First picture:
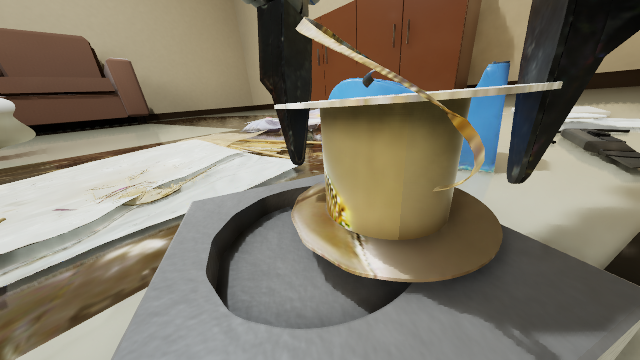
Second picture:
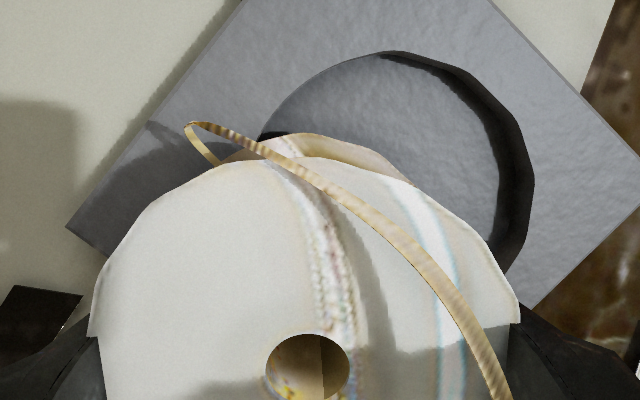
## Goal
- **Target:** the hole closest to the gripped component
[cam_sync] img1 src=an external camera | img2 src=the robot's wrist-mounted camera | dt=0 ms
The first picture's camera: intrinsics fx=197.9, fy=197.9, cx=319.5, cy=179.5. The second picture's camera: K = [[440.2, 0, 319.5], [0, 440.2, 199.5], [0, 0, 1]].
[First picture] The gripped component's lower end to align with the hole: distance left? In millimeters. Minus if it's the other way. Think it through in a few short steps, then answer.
Leading end at (381, 205), hole at (314, 224)
Gap along the axis ≈ 3.4 mm
Pushed straight in, it lands at (381, 212)
Its miss has a component of 67.2 px right
Scale that way ≈ 2.42 px/mm
Offset = 67.2 / 2.42 = 27.8 mm
Answer: 27.8
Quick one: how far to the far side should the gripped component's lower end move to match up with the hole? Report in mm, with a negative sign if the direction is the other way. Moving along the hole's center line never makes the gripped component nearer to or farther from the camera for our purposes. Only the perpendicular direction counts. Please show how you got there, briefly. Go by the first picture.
The first picture: leading end at (381, 205), hole at (314, 224)
The second picture: leading end at (307, 274), hole at (390, 205)
Let g be the gap along the axis, d the offset away from the first picture's camera, and s the offset to the right in the first picture
s ≈ 27.8 mm
In the first picture it looks 4.3 mm out along the axis: 0.83 g + 0.55 d - 0.11 s = 4.3
In the second picture it looks 0.7 mm out along the axis: 0.32 g + 0.9 d - 0.29 s = 0.7
Solving: g = 3.2 mm, d = 8.6 mm
Answer: -8.6
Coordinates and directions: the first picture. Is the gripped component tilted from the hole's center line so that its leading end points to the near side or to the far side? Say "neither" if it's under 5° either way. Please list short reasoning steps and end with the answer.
If it were straight, the gripped component would be seen about 61° from end-on
It's seen about 61° from end-on
Its back end leans 61 - 61 = 0°
Answer: neither
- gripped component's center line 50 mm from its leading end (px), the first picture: (387, 71)
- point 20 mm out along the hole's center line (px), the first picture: (309, 178)
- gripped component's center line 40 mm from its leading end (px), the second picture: (310, 360)
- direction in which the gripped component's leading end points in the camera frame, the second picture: [-0.04, -0.23, 0.97]
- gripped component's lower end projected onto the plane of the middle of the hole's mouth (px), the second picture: (307, 269)
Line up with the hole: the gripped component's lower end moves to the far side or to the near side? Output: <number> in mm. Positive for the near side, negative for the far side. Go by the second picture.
10.0
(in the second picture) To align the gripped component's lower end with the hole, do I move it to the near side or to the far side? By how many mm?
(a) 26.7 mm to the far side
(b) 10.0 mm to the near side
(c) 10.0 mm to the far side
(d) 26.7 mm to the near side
b
